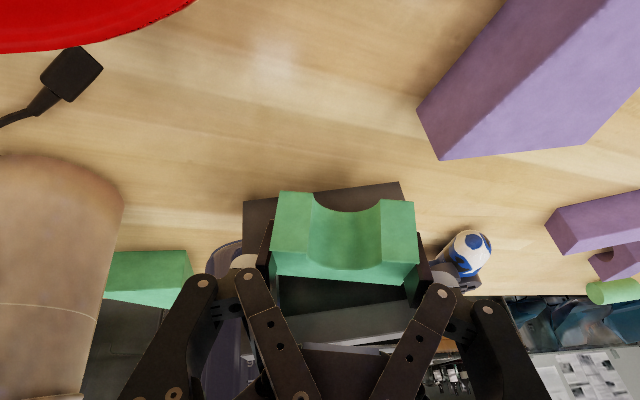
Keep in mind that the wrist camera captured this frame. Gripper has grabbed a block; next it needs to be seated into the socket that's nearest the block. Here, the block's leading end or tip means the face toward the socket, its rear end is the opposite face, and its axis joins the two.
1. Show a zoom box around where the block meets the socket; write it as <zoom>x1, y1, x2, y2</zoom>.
<zoom>250, 150, 470, 370</zoom>
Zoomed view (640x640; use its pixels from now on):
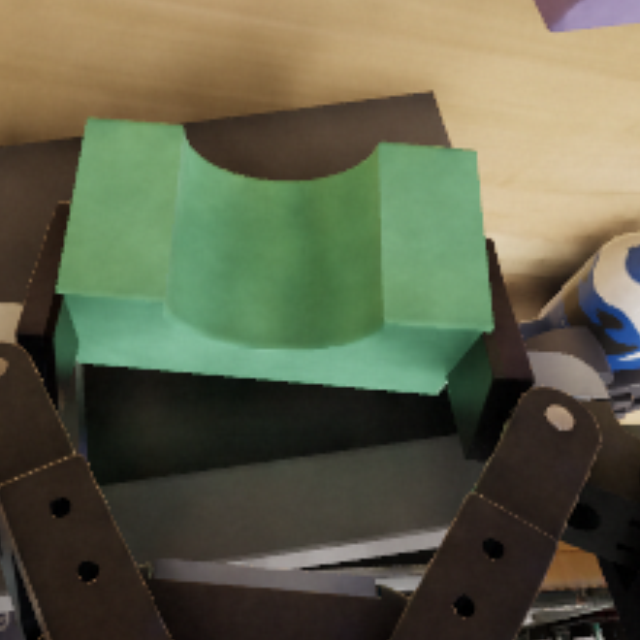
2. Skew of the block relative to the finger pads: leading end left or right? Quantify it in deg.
0 degrees
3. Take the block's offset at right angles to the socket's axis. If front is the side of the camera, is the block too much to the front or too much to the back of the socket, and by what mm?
Too much to the back, 12 mm.
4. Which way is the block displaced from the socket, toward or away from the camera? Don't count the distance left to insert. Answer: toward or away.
away
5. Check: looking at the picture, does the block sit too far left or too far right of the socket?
Too far left
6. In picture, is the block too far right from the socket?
No
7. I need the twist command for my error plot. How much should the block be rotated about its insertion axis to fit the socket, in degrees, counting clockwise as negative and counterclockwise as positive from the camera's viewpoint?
12°
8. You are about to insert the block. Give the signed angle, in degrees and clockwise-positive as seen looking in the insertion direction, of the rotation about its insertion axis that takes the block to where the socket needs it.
-12°
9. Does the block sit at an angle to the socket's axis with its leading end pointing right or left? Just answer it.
Left
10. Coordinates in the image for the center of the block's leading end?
[260, 295]
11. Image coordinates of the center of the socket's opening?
[262, 359]
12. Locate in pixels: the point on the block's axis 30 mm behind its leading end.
[274, 231]
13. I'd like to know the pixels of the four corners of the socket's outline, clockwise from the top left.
[71, 294], [419, 247], [474, 431], [81, 488]
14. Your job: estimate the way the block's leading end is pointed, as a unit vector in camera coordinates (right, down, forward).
[-0.03, 0.53, 0.85]
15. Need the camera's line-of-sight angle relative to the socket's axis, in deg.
21 degrees
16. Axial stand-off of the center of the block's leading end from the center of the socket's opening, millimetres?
6 mm
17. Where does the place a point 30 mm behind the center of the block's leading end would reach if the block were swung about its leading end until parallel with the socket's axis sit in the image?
[262, 226]
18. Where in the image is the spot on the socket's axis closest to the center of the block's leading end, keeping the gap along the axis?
[263, 349]
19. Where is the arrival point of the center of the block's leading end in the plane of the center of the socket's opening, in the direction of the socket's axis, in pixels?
[260, 306]
